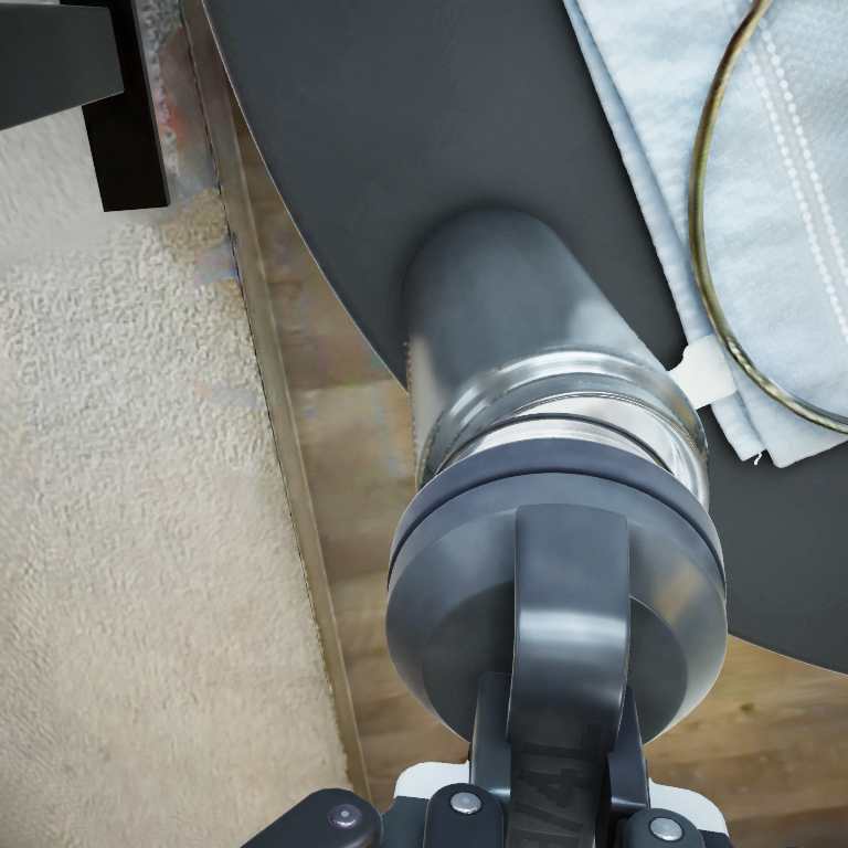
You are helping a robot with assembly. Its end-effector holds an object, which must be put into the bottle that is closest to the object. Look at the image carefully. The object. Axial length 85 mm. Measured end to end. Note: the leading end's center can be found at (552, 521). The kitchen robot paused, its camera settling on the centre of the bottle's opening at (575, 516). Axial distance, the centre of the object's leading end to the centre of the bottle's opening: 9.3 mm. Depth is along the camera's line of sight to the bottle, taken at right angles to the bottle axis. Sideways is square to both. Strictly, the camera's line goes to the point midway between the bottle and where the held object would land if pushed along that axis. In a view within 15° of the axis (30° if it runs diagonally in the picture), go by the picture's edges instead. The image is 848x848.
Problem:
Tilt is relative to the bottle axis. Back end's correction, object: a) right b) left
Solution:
a

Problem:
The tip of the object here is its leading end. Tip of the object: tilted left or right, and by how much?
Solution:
Right by 12°

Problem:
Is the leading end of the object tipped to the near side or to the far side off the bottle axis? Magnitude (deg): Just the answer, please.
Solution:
near side, 3°

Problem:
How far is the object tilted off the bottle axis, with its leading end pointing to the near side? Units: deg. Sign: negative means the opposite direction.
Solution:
+3

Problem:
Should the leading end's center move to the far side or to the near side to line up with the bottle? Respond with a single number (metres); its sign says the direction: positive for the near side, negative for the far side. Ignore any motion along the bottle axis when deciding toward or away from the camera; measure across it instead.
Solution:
-0.0067

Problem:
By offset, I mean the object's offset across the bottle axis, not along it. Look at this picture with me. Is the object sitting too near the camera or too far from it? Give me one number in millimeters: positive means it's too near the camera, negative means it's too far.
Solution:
+6.7 mm
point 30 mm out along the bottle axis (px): (600, 576)
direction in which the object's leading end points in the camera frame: [0.12, -0.51, 0.85]
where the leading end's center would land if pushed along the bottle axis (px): (546, 504)
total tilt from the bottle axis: 12°
